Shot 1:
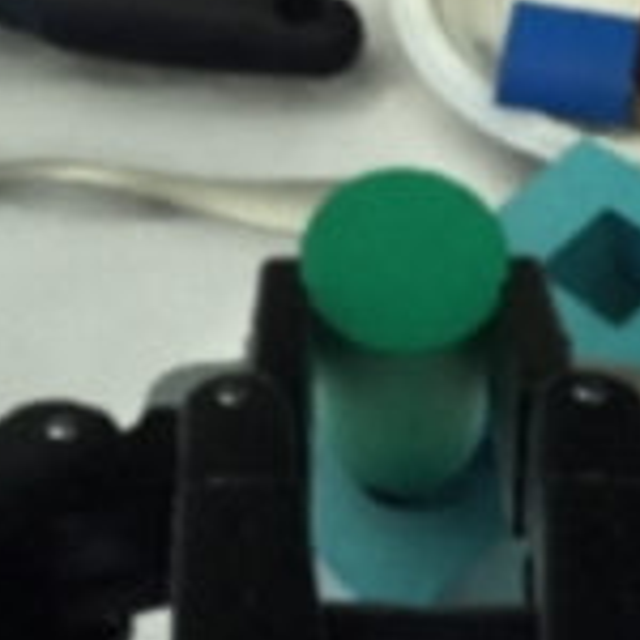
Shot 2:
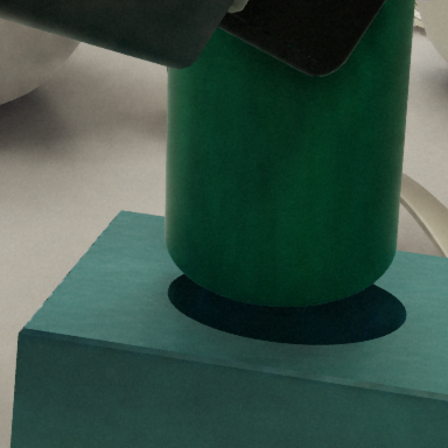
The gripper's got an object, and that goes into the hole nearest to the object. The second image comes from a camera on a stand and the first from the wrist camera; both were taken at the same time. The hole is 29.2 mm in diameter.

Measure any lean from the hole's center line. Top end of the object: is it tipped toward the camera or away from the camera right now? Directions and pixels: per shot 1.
toward

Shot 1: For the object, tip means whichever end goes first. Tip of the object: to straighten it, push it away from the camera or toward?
Toward

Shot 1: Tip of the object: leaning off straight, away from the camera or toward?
Away

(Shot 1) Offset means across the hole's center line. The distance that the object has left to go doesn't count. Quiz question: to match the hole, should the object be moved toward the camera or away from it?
Toward it

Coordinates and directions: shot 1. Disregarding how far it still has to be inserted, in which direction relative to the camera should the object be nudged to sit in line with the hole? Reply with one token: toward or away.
toward

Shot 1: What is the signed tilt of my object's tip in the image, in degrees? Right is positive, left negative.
-7.4°

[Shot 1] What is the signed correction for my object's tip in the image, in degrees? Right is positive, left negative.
7.4°

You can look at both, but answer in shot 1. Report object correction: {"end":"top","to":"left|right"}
{"end":"top","to":"left"}

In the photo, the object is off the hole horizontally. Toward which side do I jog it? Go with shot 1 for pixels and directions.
The right side
